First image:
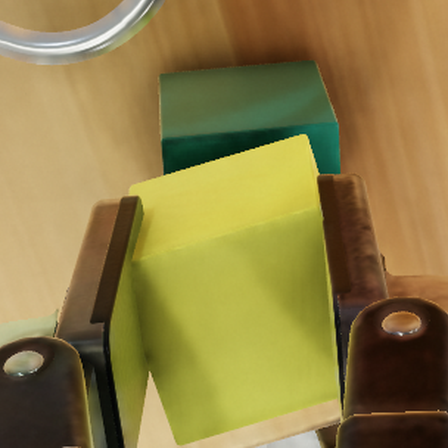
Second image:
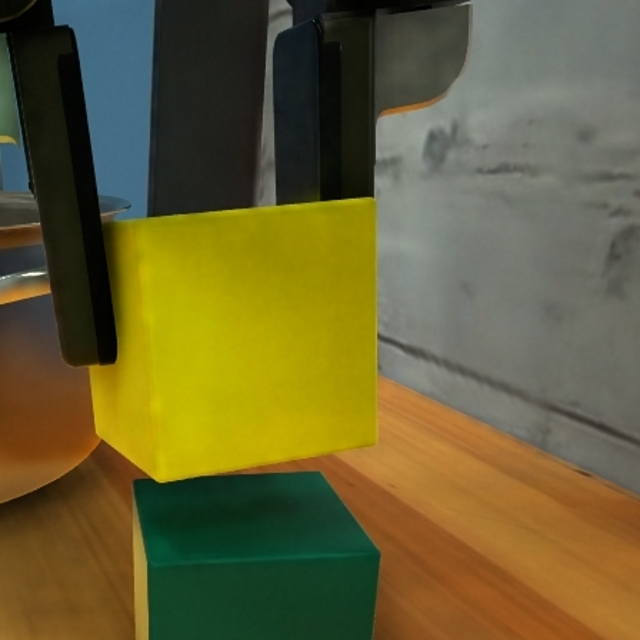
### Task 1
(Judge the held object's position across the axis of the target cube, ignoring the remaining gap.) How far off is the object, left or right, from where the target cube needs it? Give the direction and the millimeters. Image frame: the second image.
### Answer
2.7 mm left
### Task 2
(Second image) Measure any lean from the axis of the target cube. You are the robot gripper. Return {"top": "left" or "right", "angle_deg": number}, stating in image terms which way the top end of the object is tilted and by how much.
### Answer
{"top": "left", "angle_deg": 4}
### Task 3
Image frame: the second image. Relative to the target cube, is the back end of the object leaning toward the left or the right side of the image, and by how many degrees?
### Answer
Toward the left side, 4 degrees
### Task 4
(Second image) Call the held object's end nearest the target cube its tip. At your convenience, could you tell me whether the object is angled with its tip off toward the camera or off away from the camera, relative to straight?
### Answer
Toward
